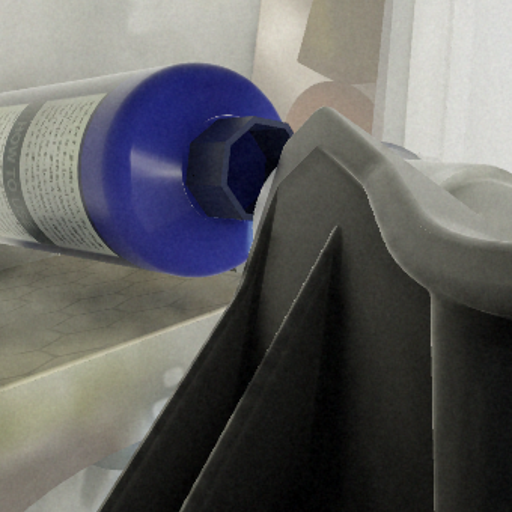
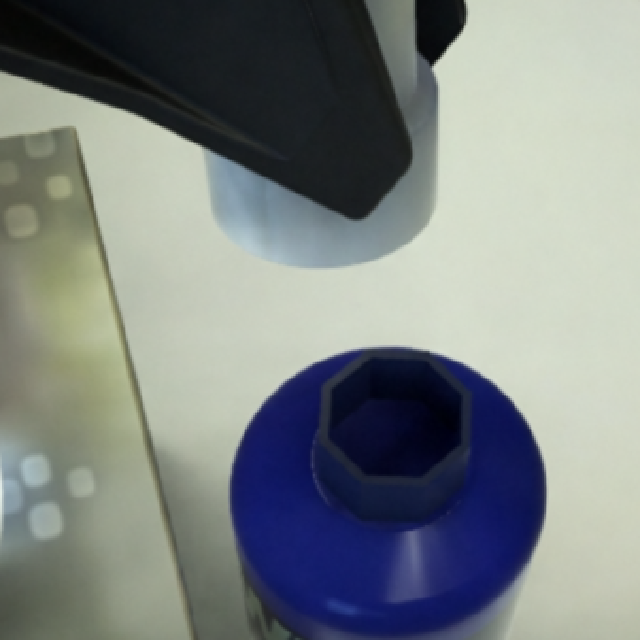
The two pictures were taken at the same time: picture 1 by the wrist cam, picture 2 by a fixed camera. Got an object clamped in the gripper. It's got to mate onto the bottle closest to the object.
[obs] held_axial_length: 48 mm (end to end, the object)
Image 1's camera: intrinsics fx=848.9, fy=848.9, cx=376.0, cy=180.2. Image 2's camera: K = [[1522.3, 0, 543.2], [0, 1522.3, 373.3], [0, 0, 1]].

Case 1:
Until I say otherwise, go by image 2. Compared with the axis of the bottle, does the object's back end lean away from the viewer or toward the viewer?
away
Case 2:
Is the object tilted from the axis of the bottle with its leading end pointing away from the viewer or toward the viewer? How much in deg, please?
toward, 16 degrees
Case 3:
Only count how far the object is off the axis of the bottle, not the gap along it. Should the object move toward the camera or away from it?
toward
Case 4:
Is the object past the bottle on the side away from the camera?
Yes
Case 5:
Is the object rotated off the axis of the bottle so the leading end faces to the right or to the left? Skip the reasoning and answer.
right
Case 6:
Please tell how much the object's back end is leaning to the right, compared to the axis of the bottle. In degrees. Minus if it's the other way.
-3
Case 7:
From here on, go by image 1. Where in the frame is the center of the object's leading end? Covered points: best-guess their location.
(331, 225)
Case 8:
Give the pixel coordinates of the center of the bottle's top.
(266, 170)
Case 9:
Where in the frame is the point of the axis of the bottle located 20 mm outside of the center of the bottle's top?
(326, 171)
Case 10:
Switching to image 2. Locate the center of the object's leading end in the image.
(324, 196)
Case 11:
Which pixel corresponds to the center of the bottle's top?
(395, 416)
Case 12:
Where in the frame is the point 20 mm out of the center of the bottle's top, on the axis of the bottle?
(400, 350)
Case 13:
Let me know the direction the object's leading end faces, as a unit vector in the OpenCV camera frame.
[-0.06, 0.70, 0.71]
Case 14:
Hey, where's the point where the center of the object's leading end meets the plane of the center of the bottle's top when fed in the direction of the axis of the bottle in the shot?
(326, 338)
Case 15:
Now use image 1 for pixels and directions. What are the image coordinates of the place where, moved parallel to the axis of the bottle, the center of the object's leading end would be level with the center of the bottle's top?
(211, 215)
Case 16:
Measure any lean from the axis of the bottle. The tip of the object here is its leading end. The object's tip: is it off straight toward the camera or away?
Away, by 16°.
